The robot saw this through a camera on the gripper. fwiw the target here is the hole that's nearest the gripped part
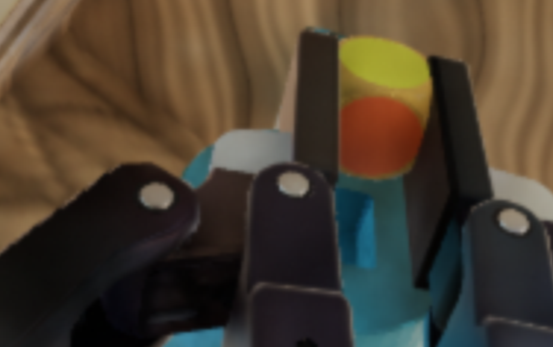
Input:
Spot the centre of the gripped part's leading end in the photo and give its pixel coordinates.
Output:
(359,149)
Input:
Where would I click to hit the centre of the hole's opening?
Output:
(320,218)
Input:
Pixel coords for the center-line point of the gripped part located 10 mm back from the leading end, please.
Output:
(372,105)
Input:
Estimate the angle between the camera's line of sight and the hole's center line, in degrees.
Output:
51°
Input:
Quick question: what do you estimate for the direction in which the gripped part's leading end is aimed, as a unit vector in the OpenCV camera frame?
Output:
[-0.21, 0.84, 0.50]
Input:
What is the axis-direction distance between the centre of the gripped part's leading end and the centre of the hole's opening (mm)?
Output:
19 mm
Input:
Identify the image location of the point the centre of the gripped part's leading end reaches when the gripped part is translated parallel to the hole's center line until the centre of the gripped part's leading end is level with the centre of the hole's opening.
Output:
(332,223)
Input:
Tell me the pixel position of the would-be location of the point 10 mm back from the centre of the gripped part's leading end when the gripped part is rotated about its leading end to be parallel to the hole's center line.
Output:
(375,106)
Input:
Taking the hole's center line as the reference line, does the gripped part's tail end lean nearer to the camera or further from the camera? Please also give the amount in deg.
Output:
Further, 1°
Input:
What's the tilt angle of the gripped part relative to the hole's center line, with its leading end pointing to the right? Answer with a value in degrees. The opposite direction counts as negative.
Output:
+4
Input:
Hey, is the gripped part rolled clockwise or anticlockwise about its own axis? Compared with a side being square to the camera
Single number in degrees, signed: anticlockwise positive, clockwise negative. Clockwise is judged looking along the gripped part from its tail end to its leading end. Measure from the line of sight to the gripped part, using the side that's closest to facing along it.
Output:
+11
